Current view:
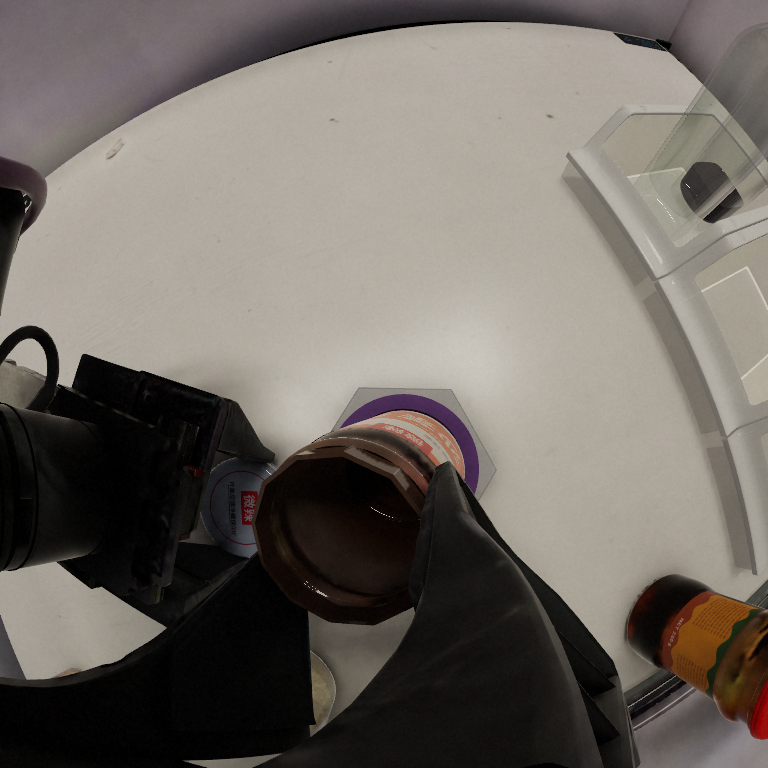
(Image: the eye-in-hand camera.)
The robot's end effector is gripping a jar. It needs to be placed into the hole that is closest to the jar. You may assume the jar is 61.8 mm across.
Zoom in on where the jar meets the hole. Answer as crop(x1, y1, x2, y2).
crop(290, 360, 550, 620)
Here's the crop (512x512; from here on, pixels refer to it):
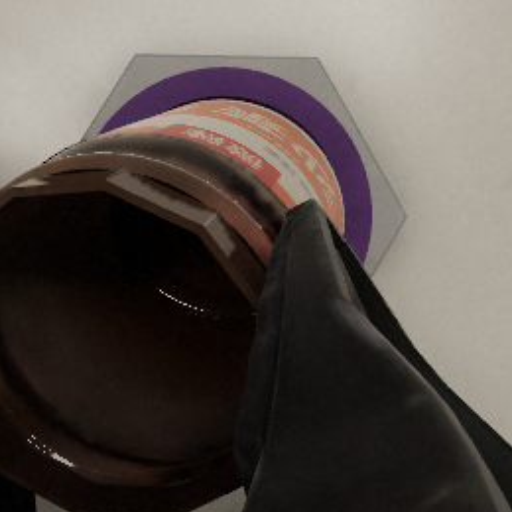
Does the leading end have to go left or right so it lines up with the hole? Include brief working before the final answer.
Leading end at (226, 215), hole at (223, 215)
Gap along the axis ≈ 8.3 mm
Pushed straight in, it lands at (226, 215)
Its miss has a component of 3.0 px right
Scale that way ≈ 3.68 px/mm
Offset = 3.0 / 3.68 = 0.8 mm
=> Left
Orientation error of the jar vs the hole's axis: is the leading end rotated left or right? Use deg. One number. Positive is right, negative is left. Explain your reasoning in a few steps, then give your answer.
Leading end at (226, 215)
50 mm back along its center line: (175, 273)
If it were straight, that would be at (229, 221)
The difference has a component of 54.1 px left
At about 5.1 px/mm, that's 54.1 / 5.1 = 10.6 mm
Its tail end leans asin(10.6 / 50) = 12° that way, so its leading end points right
=> 12
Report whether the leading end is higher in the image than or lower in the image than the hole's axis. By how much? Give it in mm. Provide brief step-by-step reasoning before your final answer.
Leading end at (226, 215), hole at (223, 215)
Gap along the axis ≈ 8.3 mm
Pushed straight in, it lands at (226, 215)
Its miss has a component of 0.6 px toward the top of the picture
Scale that way ≈ 3.65 px/mm
Offset = 0.6 / 3.65 = 0.2 mm
=> Higher, 0.2 mm
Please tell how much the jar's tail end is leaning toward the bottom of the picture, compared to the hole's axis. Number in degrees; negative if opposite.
12
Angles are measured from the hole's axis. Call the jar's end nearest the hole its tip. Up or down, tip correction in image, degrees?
Down 12°
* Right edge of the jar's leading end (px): (338, 219)
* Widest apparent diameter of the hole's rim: 241 px
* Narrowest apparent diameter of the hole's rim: 237 px
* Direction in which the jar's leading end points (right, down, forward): [0.25, -0.01, 0.97]
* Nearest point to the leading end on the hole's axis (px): (223, 216)
